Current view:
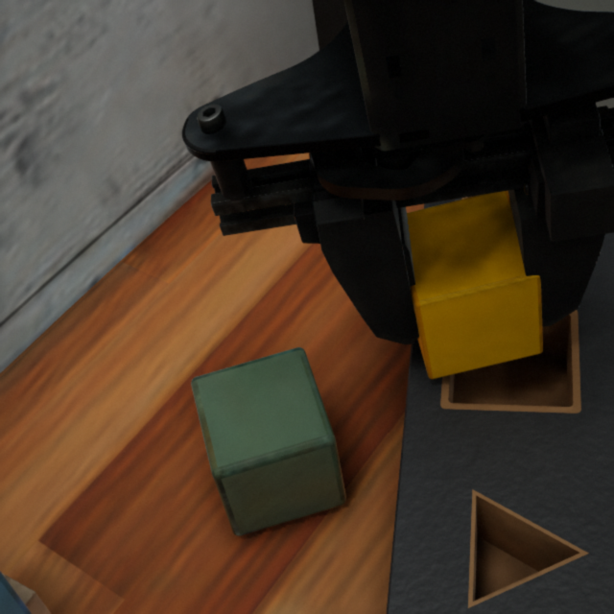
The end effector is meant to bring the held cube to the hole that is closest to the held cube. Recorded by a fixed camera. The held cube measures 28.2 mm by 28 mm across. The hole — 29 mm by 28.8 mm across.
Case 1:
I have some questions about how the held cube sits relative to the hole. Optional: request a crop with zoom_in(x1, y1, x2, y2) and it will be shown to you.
zoom_in(304, 190, 614, 500)
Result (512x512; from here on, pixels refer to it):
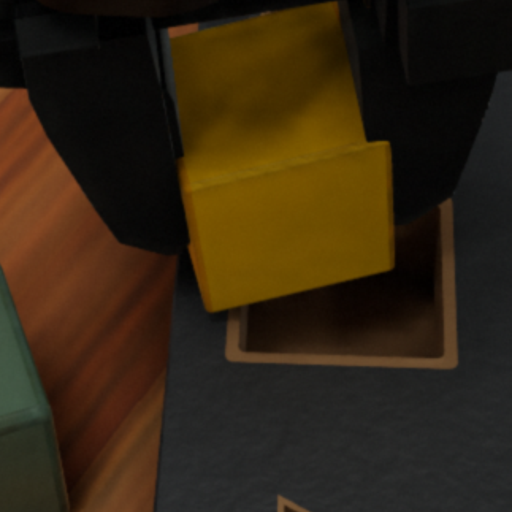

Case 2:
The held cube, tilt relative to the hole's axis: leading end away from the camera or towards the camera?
away

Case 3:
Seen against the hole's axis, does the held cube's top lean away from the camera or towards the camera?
towards

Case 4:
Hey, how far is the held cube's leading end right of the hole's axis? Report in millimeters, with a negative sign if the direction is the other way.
-9.3

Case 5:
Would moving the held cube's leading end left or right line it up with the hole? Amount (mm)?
right, 9.3 mm

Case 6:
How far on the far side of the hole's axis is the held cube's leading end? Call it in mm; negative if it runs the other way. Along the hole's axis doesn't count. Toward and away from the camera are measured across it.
7.3

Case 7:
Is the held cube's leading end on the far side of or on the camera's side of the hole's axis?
far side

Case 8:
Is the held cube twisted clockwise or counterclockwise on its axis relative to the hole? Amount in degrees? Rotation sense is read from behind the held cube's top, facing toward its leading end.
counterclockwise, 16.0°

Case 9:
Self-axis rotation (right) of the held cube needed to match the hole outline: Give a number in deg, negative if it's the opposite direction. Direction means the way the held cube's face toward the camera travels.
-16.0

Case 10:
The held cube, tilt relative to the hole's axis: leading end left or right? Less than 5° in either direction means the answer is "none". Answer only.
none

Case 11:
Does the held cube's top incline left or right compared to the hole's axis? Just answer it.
left

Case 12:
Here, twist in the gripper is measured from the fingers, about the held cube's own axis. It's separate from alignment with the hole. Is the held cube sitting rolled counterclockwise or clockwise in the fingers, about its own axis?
counterclockwise

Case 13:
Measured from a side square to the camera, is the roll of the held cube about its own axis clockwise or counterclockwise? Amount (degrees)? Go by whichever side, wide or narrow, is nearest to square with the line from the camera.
counterclockwise, 8.8°
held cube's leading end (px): [278, 220]
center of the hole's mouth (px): [341, 276]
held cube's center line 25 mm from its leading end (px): [264, 110]
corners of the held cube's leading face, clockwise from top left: [167, 173], [344, 129], [398, 271], [207, 317]
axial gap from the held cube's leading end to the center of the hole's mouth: 4.0 mm
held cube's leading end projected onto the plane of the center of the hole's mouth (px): [278, 237]
